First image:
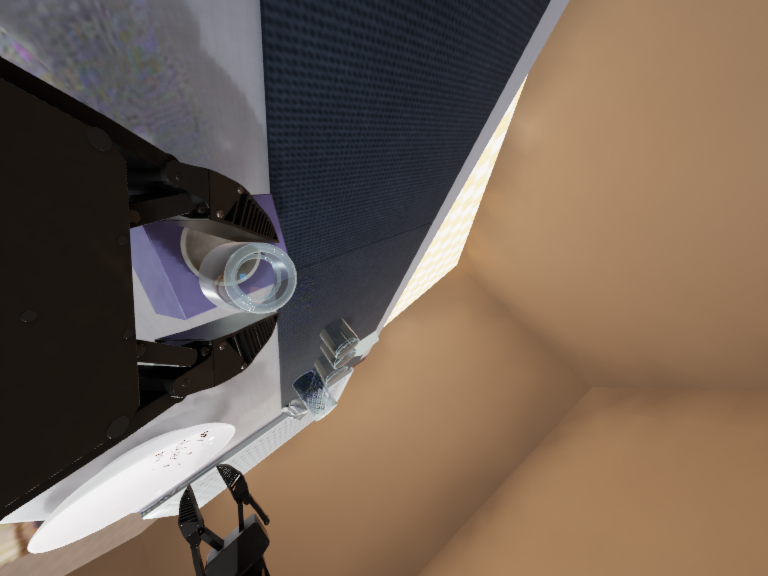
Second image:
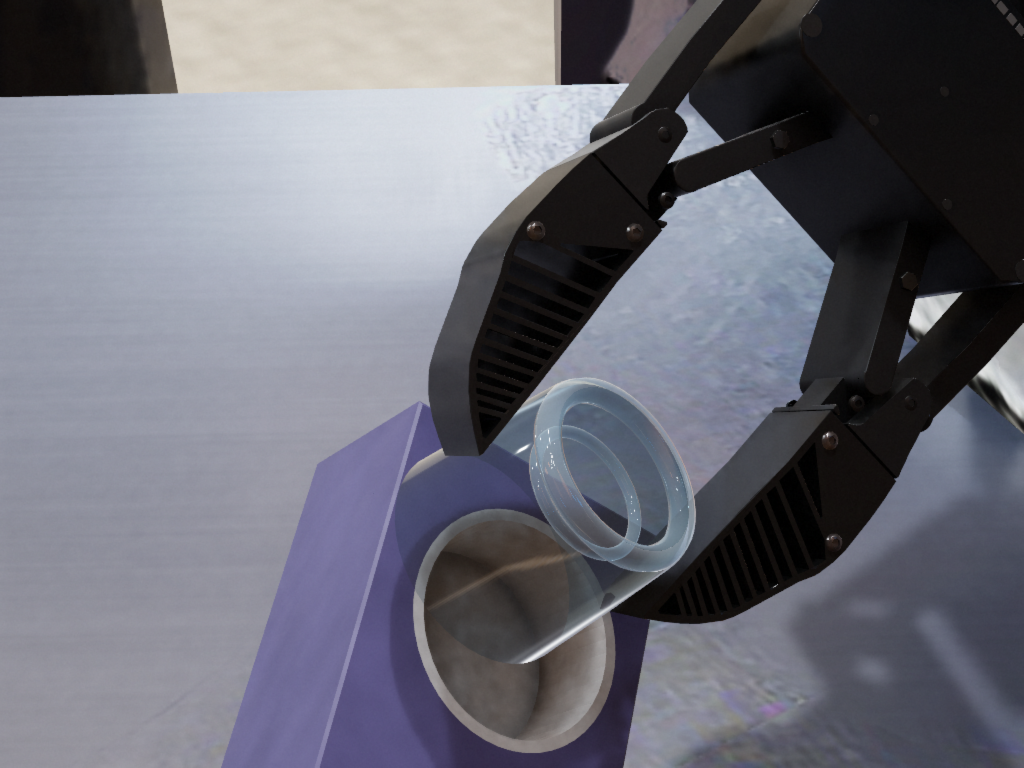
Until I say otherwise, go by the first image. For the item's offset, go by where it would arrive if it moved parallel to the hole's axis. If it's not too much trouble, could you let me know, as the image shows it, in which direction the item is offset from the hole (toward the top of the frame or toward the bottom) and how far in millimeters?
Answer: Toward the bottom of the frame, 21 mm

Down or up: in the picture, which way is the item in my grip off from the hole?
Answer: down

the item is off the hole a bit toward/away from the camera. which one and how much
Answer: away, 1 mm

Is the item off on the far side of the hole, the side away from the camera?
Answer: Yes

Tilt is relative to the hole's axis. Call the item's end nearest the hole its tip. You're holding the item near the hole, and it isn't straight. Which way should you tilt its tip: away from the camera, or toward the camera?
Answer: toward
